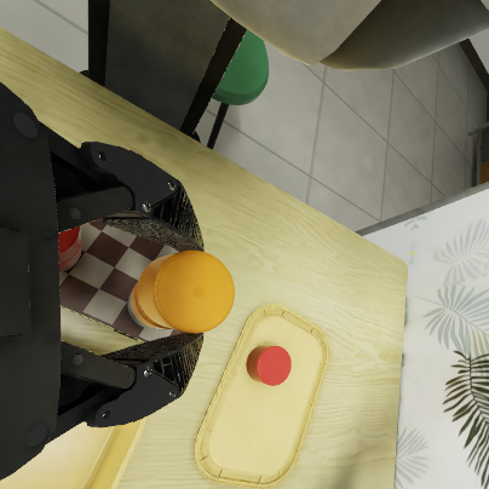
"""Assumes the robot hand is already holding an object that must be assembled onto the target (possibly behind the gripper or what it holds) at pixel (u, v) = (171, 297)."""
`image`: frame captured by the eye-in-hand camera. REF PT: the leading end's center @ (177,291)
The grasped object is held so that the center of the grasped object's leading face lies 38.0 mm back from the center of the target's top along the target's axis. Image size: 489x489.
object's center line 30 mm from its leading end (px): (194,292)
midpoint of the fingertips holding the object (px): (200,292)
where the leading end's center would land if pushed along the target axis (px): (166,296)
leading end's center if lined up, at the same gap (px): (183,292)
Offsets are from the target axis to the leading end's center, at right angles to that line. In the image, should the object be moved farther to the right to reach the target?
Yes
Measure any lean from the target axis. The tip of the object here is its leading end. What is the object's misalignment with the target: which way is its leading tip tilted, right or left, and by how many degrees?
Left, 7.0 degrees
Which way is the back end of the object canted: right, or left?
It's canted right.
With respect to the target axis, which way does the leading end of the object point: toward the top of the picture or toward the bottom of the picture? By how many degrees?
up, 6.3°
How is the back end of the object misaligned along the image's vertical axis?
Tilted down
